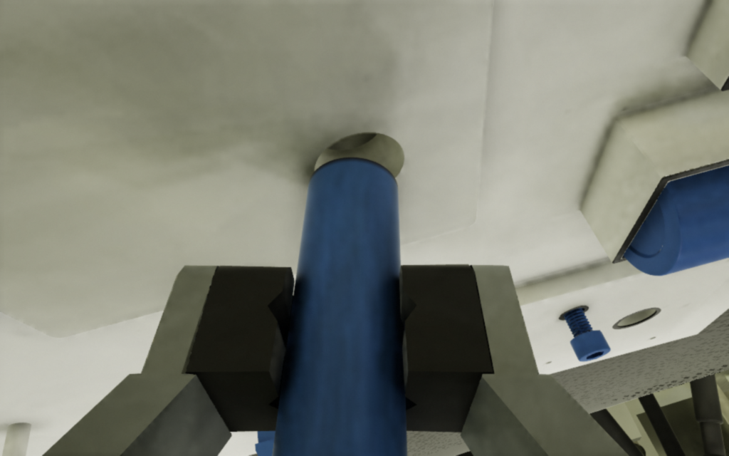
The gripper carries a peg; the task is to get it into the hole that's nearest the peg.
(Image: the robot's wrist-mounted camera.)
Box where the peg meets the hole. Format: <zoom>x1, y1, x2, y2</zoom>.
<zoom>110, 0, 530, 420</zoom>
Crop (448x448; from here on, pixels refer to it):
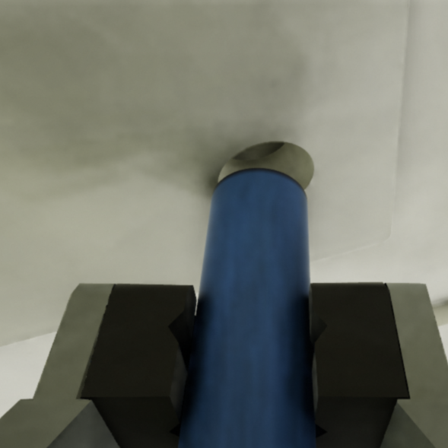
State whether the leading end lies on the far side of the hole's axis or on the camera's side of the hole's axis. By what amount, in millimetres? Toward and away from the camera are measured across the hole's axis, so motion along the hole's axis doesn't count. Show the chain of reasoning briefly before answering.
Leading end at (259, 201), hole at (266, 179)
Gap along the axis ≈ 5.0 mm
Pushed straight in, it lands at (253, 180)
Its miss has a component of 2.5 px towards the camera
Scale that way ≈ 3.87 px/mm
Offset = 2.5 / 3.87 = 0.6 mm
Answer: Camera's side, 0.6 mm
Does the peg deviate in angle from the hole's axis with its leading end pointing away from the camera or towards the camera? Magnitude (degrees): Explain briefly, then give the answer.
If it were straight, the peg would be seen about 51° from end-on
It's seen about 46° from end-on
Its rear end leans 51 - 46 = 5° towards the camera, so its leading end points away from the camera
Answer: Away, 5 degrees
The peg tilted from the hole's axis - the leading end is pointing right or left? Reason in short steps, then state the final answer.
Leading end at (259, 201)
30 mm back along its center line: (251, 369)
If it were straight, that would be at (304, 370)
The difference has a component of 50.2 px left
At about 7.61 px/mm, that's 50.2 / 7.61 = 6.6 mm
Its rear end leans asin(6.6 / 30) = 13° that way, so its leading end points right
Answer: Right
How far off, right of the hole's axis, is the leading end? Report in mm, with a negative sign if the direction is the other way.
-2.2
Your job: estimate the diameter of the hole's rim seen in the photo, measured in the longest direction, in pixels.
97 px
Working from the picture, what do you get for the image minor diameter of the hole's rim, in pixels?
64 px
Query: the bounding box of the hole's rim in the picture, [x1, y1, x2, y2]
[218, 142, 313, 210]
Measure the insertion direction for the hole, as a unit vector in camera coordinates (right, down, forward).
[-0.21, -0.80, 0.56]
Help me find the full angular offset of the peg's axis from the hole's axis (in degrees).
14 degrees
